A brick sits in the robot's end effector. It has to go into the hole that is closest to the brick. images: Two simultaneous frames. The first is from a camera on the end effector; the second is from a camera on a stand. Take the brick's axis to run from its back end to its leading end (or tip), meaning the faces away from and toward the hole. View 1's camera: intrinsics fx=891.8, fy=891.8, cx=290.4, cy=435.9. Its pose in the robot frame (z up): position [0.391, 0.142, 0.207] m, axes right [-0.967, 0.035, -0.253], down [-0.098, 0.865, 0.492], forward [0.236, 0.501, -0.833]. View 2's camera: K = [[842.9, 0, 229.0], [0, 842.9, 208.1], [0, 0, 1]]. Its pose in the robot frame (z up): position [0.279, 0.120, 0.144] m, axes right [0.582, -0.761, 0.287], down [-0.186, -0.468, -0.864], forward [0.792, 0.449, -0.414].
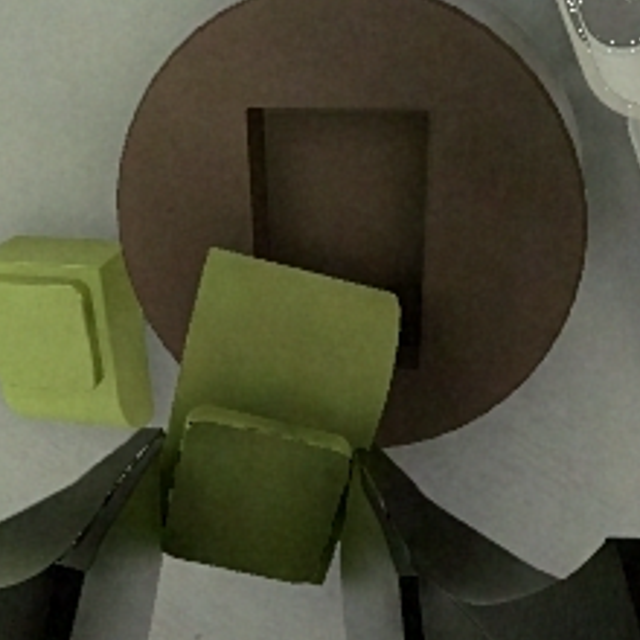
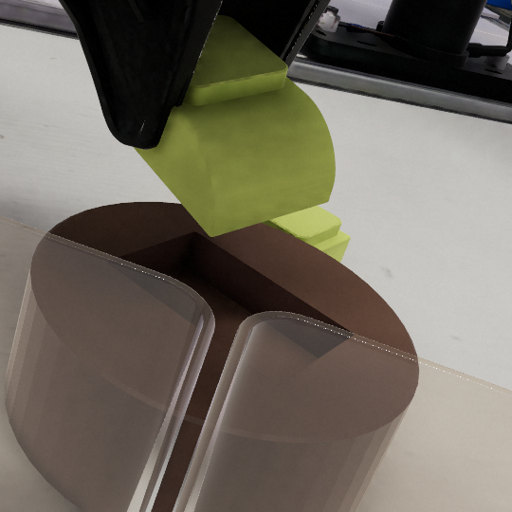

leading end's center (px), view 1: (270, 397)
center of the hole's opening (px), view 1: (336, 244)
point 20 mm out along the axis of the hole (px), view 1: (311, 282)
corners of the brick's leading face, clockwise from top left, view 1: (210, 246), (397, 293), (320, 527), (156, 490)
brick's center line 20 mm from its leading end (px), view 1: (266, 451)
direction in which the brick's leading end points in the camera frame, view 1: [0.01, -0.46, 0.89]
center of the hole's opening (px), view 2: (231, 298)
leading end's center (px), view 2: (213, 156)
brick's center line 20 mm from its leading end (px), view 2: (227, 81)
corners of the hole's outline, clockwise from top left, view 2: (105, 261), (195, 231), (354, 334), (277, 385)
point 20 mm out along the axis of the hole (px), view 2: (258, 222)
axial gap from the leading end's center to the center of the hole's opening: 25 mm
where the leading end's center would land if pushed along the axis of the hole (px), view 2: (184, 247)
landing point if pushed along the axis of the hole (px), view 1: (303, 341)
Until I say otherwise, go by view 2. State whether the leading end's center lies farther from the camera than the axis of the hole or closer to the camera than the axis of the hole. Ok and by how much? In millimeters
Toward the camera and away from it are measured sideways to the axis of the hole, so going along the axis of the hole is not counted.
farther, 16 mm
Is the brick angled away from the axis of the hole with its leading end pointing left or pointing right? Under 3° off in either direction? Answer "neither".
right
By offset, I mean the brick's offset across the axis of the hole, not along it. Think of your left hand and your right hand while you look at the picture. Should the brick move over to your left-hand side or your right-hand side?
It should move over to the right-hand side.
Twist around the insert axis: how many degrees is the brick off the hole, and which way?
16°, clockwise
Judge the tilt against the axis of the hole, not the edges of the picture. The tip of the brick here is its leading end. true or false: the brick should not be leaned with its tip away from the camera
true
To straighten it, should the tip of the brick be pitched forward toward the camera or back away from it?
The tip should be pitched forward toward the camera.
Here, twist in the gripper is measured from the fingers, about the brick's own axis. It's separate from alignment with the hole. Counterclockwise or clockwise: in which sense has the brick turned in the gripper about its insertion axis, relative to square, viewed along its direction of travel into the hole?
Clockwise
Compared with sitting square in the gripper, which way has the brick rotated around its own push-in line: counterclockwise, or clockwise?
It has rotated clockwise, by 12 degrees.
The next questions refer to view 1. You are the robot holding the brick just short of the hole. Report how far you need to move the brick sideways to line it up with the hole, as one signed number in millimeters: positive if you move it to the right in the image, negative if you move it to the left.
+6 mm
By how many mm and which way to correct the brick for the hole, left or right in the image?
6 mm right
